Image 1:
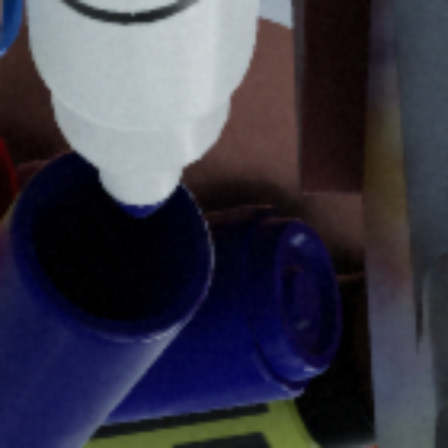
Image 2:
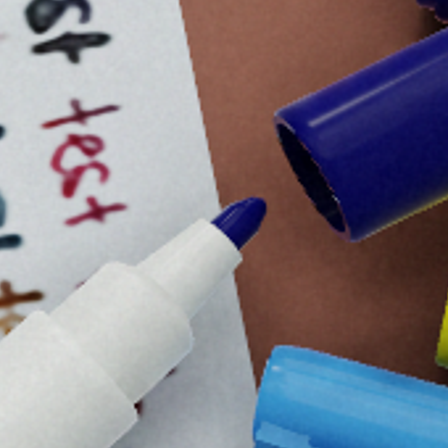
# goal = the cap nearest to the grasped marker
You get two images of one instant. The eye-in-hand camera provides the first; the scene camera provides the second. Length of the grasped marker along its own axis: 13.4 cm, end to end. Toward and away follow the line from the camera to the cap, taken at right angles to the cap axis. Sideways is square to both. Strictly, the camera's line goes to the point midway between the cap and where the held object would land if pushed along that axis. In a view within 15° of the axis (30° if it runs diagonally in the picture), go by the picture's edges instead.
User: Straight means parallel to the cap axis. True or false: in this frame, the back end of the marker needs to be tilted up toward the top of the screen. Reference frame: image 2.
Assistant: True
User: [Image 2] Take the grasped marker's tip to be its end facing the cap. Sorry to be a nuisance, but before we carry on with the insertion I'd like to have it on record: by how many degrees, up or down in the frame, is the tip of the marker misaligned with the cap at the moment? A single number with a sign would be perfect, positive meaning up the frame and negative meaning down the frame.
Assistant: +16°
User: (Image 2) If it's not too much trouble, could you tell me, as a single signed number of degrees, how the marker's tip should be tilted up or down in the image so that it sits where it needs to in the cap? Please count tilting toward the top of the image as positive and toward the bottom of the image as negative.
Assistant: -16°
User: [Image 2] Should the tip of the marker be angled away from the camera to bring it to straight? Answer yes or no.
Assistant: no
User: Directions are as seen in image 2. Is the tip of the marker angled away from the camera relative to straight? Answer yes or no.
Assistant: yes
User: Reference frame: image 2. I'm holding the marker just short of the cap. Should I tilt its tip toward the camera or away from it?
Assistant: Toward the camera.
